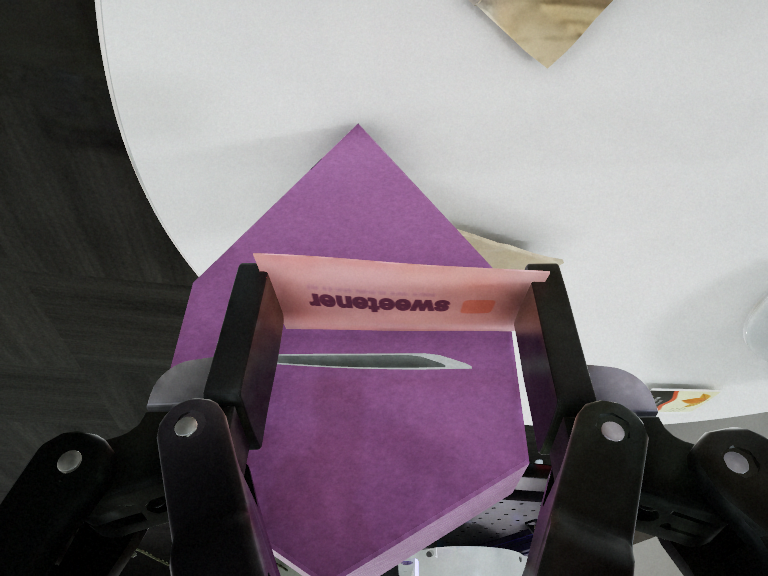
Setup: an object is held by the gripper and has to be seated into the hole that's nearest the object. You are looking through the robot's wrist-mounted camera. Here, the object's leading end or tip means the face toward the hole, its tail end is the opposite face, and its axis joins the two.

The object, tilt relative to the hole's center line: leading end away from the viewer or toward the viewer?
away
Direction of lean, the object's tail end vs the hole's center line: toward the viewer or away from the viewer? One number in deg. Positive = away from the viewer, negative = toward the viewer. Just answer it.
-5
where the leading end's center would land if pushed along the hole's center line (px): (399, 374)
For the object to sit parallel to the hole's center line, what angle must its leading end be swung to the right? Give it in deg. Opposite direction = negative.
0
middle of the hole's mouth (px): (341, 361)
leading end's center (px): (398, 330)
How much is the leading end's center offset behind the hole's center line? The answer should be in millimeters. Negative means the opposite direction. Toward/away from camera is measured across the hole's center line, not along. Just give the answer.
-6.8
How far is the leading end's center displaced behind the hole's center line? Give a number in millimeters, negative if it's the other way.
-6.8
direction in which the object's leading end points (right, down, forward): [0.02, 0.51, 0.86]
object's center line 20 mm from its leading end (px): (399, 293)
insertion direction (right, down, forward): [0.03, 0.58, 0.82]
